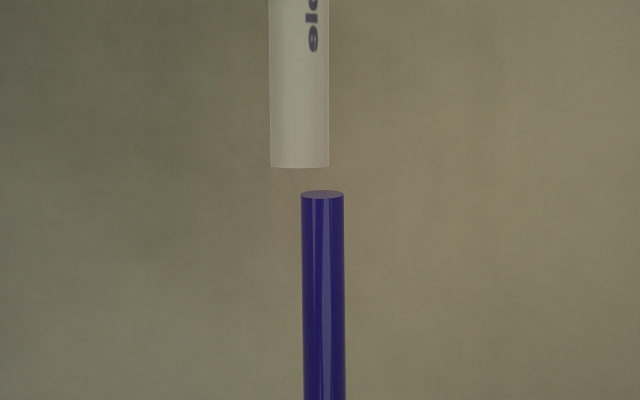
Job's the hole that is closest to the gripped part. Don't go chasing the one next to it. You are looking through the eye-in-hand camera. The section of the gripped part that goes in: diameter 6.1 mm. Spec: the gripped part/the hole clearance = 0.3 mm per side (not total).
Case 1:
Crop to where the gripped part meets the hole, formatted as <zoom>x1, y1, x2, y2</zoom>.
<zoom>150, 50, 500, 400</zoom>
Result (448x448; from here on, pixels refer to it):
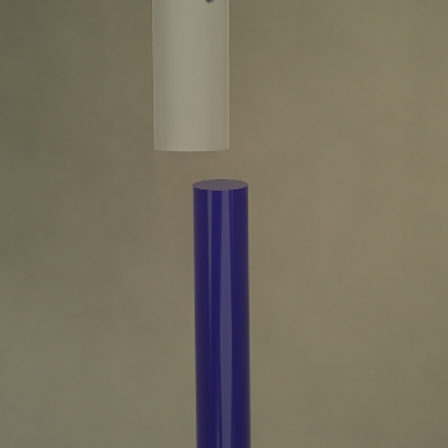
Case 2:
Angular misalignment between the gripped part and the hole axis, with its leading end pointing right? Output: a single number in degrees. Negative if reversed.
-1
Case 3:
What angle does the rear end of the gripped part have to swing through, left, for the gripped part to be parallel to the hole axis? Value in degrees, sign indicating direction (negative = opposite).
1
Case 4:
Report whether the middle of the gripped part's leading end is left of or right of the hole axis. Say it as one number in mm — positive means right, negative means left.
3.1
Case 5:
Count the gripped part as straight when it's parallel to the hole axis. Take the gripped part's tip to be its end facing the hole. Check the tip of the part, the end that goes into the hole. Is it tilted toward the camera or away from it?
Toward the camera
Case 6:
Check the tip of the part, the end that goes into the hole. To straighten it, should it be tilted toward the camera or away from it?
Away from it
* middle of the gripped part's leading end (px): (220, 184)
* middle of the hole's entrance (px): (191, 148)
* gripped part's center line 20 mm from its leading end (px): (222, 359)
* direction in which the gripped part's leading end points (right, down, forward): [-0.01, -0.98, -0.21]
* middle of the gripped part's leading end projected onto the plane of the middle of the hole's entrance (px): (220, 150)
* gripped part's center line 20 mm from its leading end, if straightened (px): (220, 364)
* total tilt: 4 degrees
